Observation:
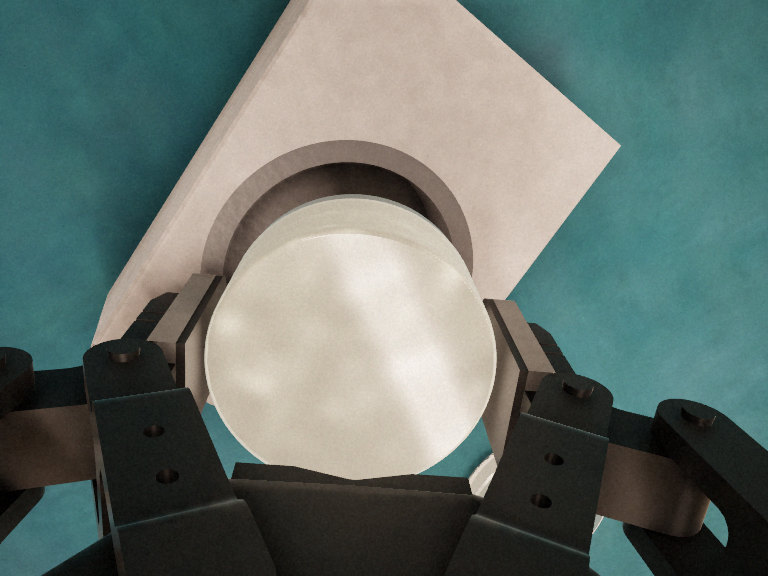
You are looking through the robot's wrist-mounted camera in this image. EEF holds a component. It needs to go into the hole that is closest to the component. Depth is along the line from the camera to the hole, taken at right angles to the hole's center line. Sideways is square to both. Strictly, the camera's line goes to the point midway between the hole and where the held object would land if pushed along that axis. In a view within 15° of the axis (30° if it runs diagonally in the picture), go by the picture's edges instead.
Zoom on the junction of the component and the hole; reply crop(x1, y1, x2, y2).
crop(110, 70, 580, 540)
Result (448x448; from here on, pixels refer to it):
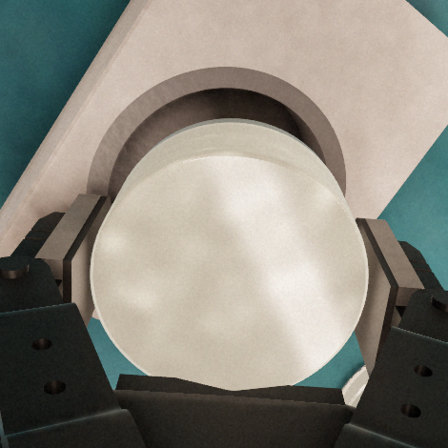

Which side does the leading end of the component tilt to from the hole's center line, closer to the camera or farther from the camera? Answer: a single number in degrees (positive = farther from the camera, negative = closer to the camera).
7

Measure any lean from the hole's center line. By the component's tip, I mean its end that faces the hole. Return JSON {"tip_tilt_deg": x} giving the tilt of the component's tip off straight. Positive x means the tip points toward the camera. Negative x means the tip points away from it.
{"tip_tilt_deg": -7}

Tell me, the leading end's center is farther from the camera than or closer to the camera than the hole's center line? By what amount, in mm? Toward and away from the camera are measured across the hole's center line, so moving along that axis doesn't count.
4.7 mm farther

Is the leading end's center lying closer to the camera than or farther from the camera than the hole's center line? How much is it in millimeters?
4.7 mm farther

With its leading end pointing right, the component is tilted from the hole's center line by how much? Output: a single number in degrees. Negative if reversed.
11

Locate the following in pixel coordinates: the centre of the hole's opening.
[222, 199]

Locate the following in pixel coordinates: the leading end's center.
[232, 228]

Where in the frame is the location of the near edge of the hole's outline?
[169, 101]

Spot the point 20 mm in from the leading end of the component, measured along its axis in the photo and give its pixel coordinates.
[230, 263]

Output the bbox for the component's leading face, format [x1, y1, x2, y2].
[120, 118, 343, 325]

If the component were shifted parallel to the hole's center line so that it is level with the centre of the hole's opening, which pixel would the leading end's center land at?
[225, 216]

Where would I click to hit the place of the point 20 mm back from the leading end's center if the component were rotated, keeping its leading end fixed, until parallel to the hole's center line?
[251, 264]
